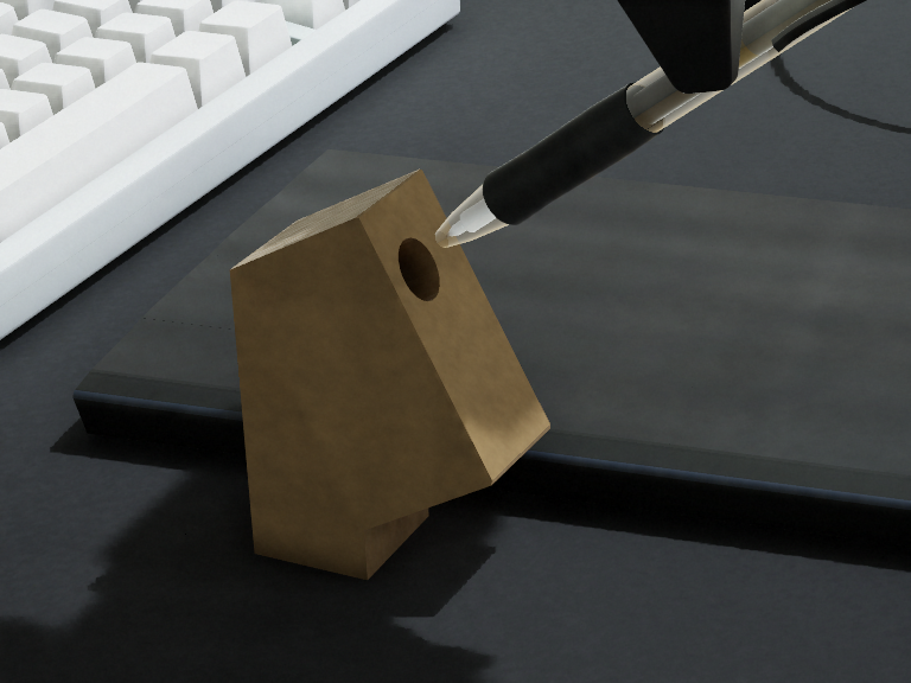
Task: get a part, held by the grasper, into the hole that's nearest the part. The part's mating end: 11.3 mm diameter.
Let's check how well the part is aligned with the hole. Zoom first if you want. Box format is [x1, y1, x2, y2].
[360, 80, 680, 400]
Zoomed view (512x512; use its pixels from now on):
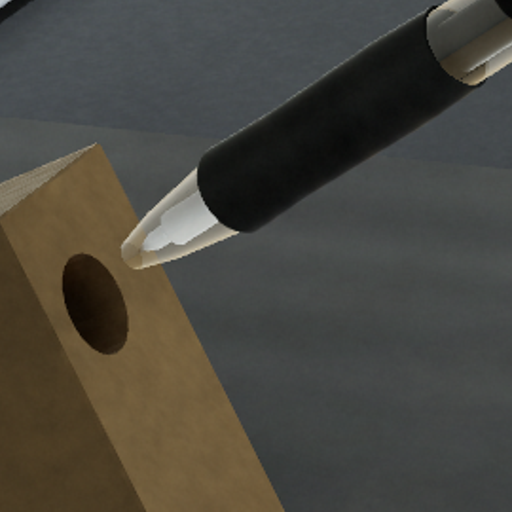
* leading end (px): [131, 255]
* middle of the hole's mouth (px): [95, 303]
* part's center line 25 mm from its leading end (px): [274, 163]
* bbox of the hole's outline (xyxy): [62, 252, 128, 355]
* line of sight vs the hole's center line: 58°
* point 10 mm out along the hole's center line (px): [161, 277]
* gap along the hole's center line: 5.1 mm
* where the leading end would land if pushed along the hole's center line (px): [98, 269]

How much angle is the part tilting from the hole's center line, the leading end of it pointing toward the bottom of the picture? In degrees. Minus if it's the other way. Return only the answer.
9

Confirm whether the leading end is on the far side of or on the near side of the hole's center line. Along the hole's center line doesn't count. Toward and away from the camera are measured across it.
far side

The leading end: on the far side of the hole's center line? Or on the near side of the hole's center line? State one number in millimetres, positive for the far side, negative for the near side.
3.5

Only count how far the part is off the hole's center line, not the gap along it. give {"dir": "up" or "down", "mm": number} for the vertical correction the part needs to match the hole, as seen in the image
{"dir": "down", "mm": 3.7}

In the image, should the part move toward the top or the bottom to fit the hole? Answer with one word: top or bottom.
bottom

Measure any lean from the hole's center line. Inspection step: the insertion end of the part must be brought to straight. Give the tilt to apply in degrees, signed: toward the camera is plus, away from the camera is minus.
5°

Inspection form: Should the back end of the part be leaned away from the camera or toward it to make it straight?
The back end should be leaned 5° away from the camera.
